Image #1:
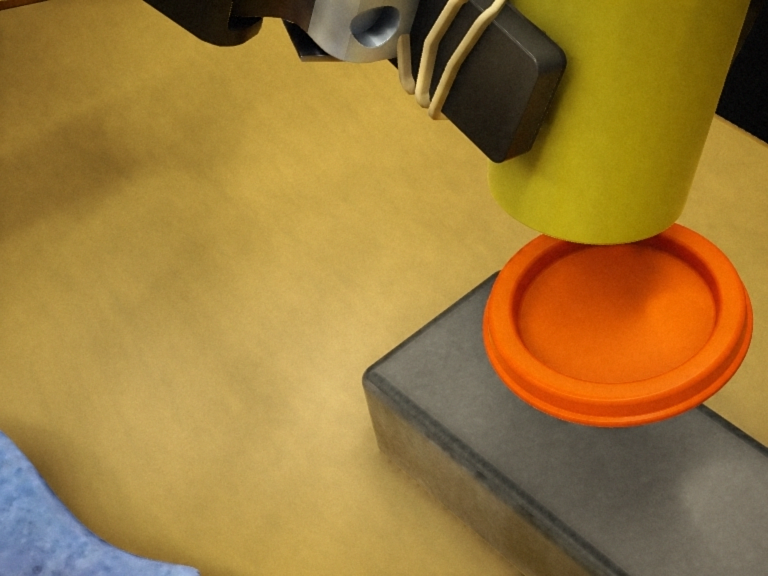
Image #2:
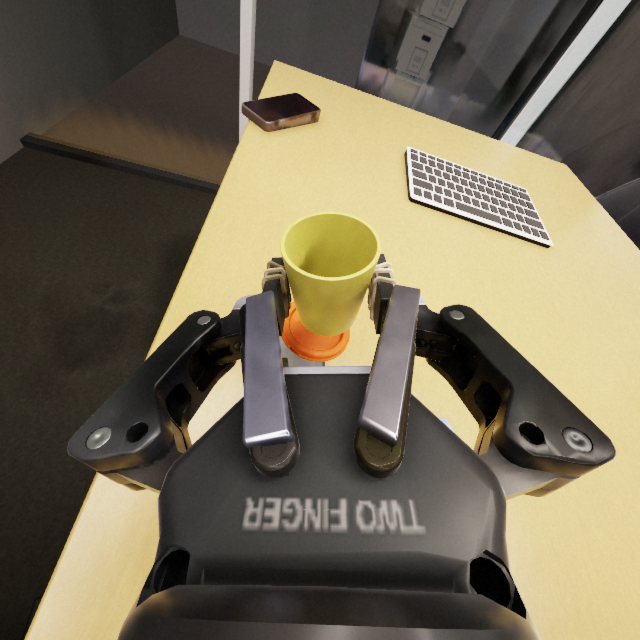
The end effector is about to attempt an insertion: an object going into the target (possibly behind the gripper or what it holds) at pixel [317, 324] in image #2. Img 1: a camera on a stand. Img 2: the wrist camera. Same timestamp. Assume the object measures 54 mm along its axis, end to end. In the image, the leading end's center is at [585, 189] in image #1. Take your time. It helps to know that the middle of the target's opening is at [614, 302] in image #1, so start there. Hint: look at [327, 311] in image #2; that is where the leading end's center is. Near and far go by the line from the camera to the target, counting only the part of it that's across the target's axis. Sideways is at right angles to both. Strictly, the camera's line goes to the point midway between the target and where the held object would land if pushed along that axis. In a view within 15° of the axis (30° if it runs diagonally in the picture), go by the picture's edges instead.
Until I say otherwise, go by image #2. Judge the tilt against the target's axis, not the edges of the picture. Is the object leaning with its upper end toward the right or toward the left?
Its upper end is leaning toward the left.

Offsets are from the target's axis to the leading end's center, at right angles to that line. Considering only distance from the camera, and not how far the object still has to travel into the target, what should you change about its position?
Move it farther from the camera

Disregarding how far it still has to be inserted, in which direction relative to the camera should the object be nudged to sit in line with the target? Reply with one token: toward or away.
away
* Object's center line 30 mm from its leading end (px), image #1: [609, 42]
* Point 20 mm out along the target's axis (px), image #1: [610, 228]
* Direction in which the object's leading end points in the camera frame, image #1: [-0.05, 0.79, 0.61]
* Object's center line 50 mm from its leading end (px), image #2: [330, 248]
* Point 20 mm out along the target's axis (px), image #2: [325, 308]
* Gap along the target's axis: 26 mm
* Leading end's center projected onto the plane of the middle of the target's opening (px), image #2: [316, 331]
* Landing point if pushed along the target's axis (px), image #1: [592, 286]

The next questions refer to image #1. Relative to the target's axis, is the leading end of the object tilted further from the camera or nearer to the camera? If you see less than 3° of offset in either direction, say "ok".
Nearer
